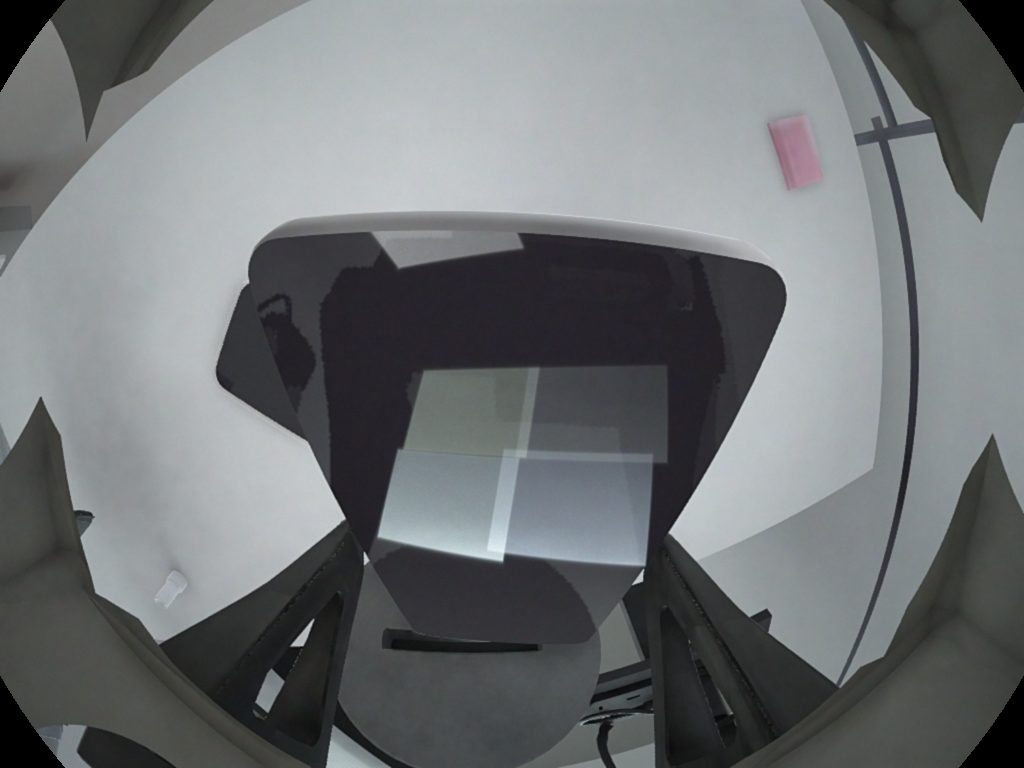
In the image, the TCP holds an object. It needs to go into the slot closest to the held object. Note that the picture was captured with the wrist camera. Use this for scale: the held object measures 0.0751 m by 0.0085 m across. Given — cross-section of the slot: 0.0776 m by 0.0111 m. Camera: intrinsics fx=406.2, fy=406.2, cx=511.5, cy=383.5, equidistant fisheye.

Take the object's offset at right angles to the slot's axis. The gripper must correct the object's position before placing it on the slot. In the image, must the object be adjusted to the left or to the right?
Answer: To the left

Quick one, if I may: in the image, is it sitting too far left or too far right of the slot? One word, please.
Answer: right

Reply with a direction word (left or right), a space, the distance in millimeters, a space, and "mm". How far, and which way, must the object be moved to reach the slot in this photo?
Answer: left 18.5 mm

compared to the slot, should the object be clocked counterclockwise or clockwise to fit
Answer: counterclockwise
